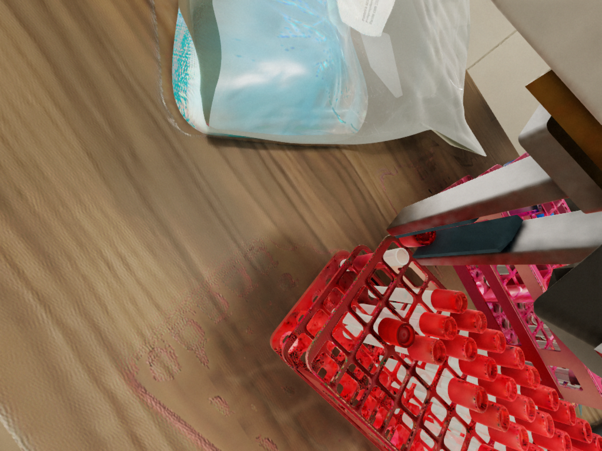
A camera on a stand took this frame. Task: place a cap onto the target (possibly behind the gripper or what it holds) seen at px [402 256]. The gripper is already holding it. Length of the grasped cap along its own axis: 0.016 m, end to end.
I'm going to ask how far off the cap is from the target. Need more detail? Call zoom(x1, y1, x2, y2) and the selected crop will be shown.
zoom(370, 180, 470, 280)
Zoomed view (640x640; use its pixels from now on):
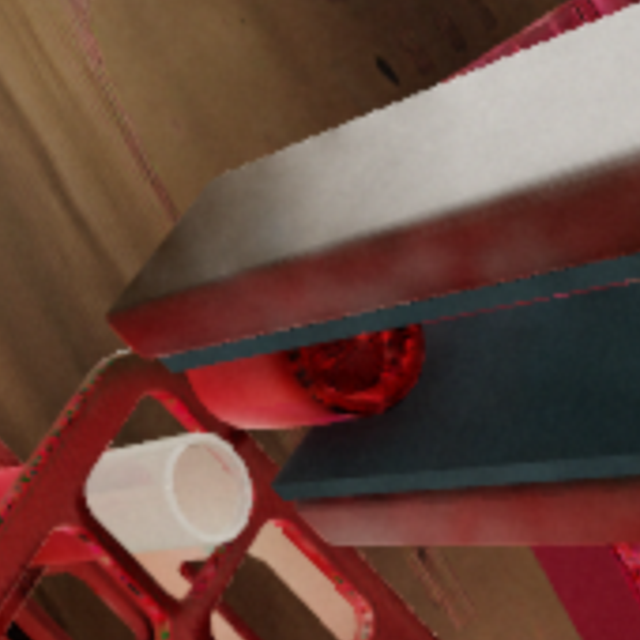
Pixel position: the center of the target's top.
(209, 487)
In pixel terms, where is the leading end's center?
(247, 355)
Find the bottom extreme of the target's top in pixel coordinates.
(224, 543)
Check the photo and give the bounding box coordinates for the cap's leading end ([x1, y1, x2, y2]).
[180, 282, 312, 429]
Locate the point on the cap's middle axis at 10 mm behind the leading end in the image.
(314, 345)
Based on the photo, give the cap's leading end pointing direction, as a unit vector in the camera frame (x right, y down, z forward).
[-0.21, 0.13, 0.97]
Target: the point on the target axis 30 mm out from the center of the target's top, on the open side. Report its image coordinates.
(467, 447)
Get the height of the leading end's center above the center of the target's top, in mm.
8.0
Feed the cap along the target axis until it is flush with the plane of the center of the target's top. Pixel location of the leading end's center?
(188, 370)
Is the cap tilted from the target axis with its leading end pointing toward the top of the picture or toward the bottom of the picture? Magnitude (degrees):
4° up
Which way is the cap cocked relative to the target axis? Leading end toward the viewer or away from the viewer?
Away
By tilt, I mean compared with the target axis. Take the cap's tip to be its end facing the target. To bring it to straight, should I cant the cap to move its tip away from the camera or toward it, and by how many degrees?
Tip toward the camera, 11°
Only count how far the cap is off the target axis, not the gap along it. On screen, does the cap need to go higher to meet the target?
No
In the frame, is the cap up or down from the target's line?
It's up from the line in the frame.
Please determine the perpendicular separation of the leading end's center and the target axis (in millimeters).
12.0
